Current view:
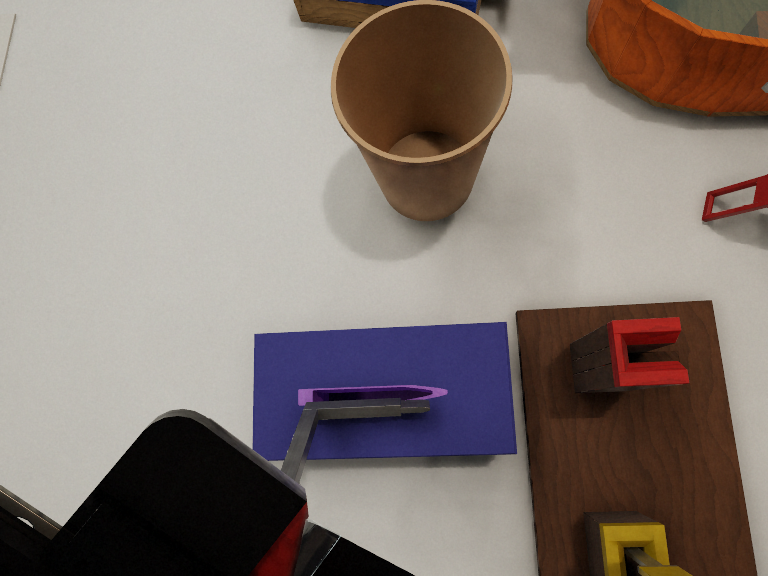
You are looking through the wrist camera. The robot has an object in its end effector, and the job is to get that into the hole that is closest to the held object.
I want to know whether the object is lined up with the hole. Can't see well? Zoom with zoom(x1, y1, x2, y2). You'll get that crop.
zoom(200, 216, 560, 576)
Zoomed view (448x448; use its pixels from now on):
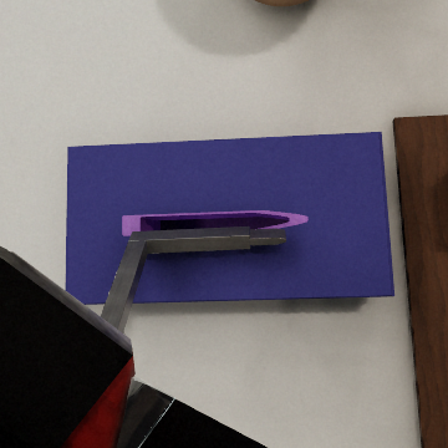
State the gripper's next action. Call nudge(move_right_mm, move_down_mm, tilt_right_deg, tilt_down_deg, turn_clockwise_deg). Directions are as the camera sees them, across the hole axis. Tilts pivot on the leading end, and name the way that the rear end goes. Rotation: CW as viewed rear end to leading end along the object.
nudge(0.9, -4.2, -3, -27, 0)
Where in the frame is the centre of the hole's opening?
(214, 222)
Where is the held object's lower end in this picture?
(208, 234)
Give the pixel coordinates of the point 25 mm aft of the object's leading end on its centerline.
(203, 271)
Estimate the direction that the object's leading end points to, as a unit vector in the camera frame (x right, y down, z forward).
[0.03, -0.25, 0.97]
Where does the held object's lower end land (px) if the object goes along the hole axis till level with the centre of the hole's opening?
(211, 234)
